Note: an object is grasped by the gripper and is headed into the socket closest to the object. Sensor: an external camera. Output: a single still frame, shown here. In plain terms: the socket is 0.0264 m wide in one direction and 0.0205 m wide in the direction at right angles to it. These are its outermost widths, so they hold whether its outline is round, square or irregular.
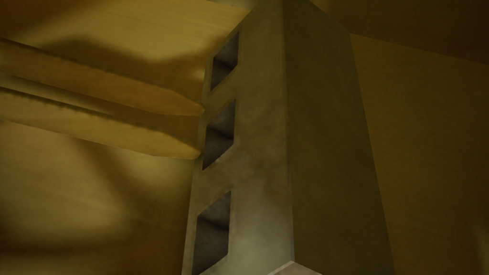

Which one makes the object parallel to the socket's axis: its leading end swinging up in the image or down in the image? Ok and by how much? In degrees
13.5° down

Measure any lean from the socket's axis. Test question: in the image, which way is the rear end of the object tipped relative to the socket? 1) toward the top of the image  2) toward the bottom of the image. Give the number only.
2

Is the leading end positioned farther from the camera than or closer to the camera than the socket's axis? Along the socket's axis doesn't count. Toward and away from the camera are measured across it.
farther

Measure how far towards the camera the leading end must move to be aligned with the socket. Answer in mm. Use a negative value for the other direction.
+12.9

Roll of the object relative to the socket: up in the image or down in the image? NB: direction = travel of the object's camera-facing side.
down

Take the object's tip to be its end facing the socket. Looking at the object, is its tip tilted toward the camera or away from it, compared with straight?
toward

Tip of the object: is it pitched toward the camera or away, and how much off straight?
Toward, 6.7°
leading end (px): (201, 131)
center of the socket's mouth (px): (219, 134)
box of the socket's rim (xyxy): [201, 97, 235, 172]
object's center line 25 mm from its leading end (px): (143, 116)
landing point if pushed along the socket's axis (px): (205, 133)
